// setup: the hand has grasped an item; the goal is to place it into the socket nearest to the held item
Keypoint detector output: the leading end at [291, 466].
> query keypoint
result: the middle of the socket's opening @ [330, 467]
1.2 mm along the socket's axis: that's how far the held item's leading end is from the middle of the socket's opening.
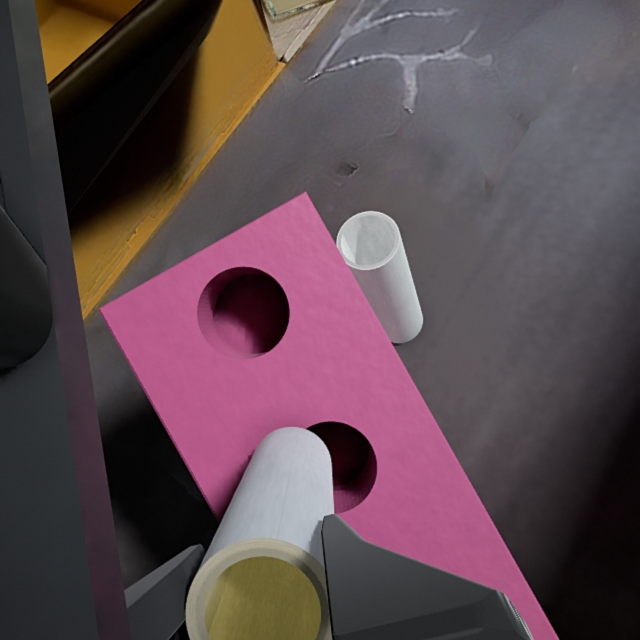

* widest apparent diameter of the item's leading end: 79 px
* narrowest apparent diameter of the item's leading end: 78 px
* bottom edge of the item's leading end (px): [291, 505]
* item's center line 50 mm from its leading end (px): [283, 510]
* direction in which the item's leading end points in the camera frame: [0.00, -0.02, 1.00]
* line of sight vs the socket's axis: 13°
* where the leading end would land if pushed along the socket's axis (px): [291, 465]
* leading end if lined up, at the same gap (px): [330, 468]
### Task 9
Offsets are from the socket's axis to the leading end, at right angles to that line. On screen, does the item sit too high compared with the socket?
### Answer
Yes
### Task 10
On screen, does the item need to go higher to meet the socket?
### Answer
No
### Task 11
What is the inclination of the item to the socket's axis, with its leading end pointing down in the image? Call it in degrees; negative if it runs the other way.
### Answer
-1
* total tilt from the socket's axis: 1°
